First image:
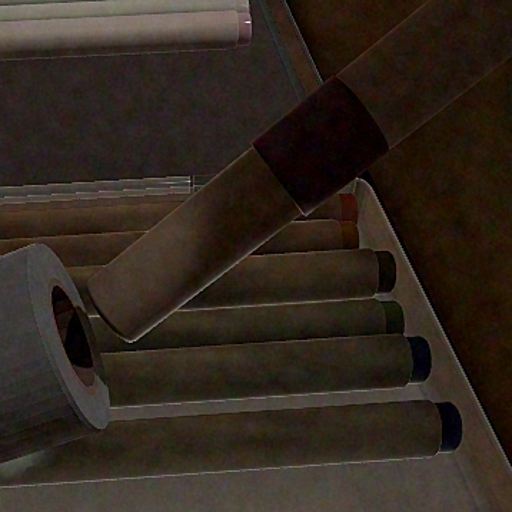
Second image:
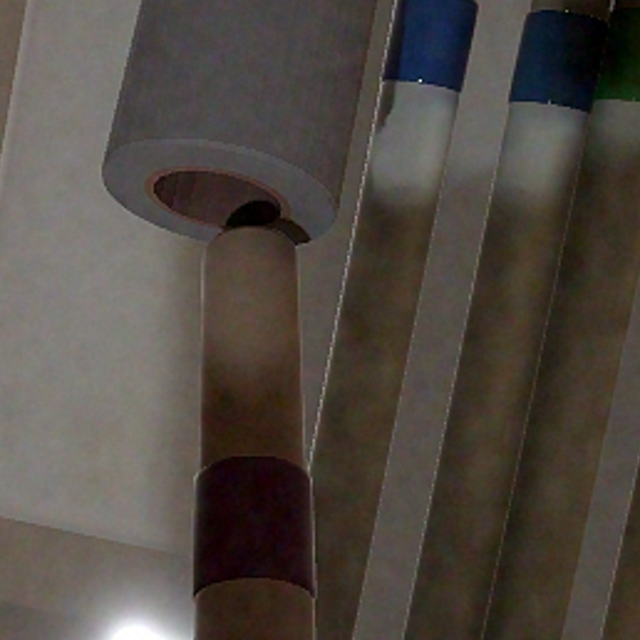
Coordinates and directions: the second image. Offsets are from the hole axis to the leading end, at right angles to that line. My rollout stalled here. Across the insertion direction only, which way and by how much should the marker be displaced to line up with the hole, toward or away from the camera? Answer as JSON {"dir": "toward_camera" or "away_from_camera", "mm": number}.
{"dir": "toward_camera", "mm": 1.7}
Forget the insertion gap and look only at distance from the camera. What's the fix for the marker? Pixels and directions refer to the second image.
Move it toward the camera.
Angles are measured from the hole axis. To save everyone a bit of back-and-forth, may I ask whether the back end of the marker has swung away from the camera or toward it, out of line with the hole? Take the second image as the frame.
Toward
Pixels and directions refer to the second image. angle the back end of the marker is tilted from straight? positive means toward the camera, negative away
+16°
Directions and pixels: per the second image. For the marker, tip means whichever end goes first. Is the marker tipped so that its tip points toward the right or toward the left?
Its tip points toward the left.
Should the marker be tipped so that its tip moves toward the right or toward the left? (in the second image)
Its tip should move toward the right.
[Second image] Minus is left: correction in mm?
-4.3 mm
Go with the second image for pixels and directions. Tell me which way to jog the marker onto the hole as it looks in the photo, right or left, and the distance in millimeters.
Left, 4.3 millimeters
